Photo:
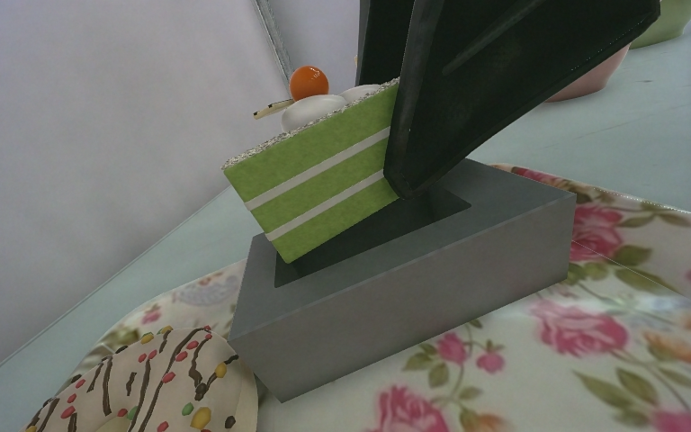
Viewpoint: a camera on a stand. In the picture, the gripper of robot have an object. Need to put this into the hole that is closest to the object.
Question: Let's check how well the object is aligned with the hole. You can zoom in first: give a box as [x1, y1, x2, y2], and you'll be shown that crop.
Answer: [180, 0, 520, 340]
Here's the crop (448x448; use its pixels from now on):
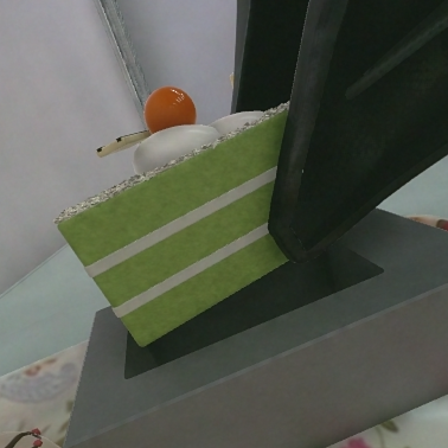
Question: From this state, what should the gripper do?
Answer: Swing the object's top 5° right and 4° toward the camera, pivoting on its lower end. Turn it 10° clockwise, as seen from its top. Move the object 0.13 cm left and 0.51 cm toward the camera. Then guide it straight in.
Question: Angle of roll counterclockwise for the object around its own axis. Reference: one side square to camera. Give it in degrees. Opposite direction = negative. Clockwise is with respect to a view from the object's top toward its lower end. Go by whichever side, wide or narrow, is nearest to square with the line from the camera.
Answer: 15
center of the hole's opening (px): [240, 294]
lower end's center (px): [235, 267]
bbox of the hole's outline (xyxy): [124, 233, 388, 380]
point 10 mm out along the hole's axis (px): [229, 263]
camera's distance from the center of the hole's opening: 9.1 cm
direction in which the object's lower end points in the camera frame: [0.40, 0.83, 0.40]
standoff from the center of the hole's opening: 0.60 cm
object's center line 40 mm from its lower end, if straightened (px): [182, 112]
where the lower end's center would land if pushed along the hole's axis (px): [241, 284]
